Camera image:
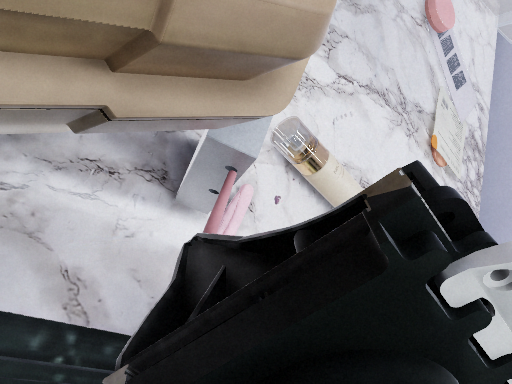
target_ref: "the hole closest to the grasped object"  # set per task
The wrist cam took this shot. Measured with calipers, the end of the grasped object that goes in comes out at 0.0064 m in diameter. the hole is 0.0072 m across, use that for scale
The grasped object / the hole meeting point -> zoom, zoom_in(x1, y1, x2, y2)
zoom_in(160, 130, 260, 230)
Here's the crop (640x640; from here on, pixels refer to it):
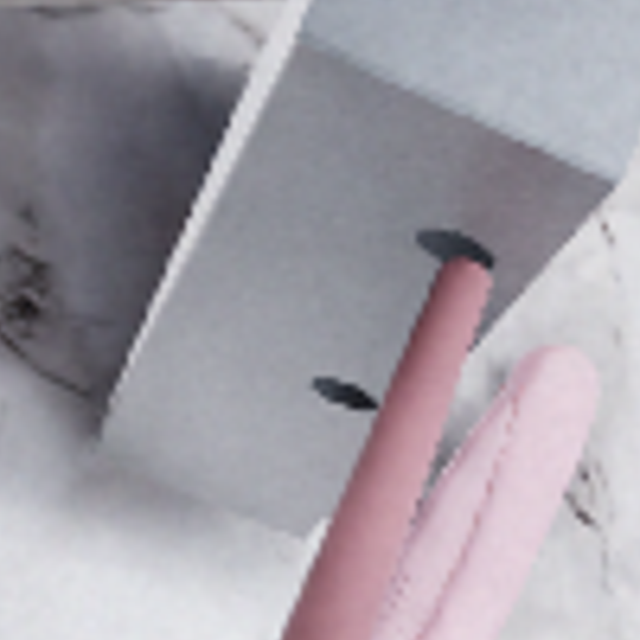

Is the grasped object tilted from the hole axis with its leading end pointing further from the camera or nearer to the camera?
further

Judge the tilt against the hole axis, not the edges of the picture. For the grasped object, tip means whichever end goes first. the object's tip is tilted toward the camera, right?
no

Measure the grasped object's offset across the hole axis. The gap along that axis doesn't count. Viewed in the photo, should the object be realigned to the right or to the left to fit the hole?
Left

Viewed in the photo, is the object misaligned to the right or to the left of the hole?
Right

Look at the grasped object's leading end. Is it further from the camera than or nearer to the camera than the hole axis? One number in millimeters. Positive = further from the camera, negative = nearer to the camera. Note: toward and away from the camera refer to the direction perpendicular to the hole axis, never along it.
-3.0

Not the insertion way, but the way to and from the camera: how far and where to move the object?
3.0 mm farther from the camera
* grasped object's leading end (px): (466, 274)
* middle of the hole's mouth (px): (455, 250)
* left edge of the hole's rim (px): (416, 234)
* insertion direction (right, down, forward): [0.32, -0.88, 0.35]
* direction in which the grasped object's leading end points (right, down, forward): [0.21, -0.67, 0.72]
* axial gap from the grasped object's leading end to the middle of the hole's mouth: 3.0 mm
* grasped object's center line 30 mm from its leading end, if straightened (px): (341, 596)
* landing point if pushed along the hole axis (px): (477, 244)
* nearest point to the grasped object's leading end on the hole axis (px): (443, 280)
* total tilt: 25.2°
